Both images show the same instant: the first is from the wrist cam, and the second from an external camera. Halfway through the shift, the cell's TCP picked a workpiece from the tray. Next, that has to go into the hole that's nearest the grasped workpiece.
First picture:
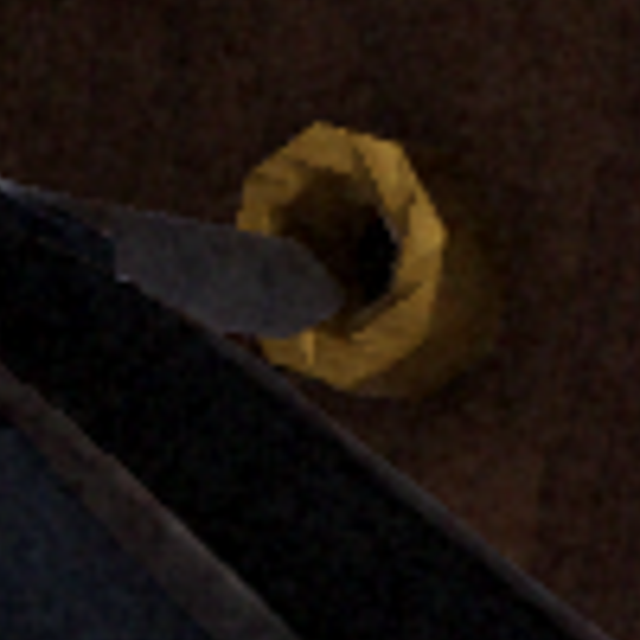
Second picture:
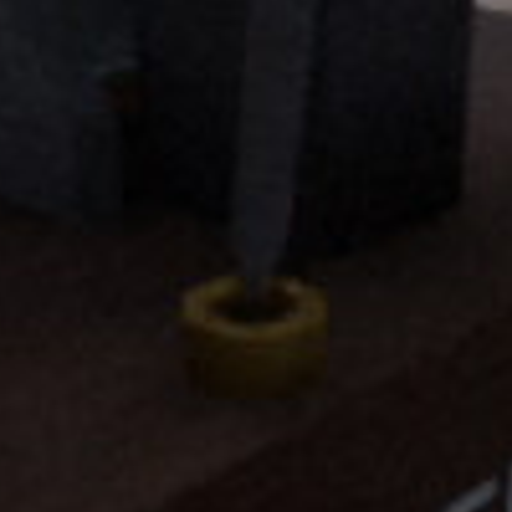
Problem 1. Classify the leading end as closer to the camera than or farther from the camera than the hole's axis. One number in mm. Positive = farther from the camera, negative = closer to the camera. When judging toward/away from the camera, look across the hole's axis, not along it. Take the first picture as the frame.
-1.8
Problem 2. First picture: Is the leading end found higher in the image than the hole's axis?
No
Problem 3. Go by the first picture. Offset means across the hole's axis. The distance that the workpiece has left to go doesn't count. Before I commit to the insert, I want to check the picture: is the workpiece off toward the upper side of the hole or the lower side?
It's off toward the lower side in the picture.
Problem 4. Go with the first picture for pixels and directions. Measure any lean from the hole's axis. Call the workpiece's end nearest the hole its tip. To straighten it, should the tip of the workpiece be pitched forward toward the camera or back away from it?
The tip should be pitched forward toward the camera.
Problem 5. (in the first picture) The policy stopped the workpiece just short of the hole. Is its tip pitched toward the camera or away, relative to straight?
Its tip is pitched away from the camera.
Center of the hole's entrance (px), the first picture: (332, 253)
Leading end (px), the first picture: (330, 296)
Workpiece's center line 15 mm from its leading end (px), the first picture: (217, 277)
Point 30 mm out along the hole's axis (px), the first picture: (40, 206)
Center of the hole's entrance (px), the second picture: (253, 303)
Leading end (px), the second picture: (251, 294)
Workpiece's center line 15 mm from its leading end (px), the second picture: (265, 164)
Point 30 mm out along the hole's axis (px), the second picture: (248, 27)
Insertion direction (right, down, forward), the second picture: [-0.01, 0.86, 0.52]
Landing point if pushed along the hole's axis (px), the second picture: (252, 316)
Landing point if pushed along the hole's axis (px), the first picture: (353, 299)
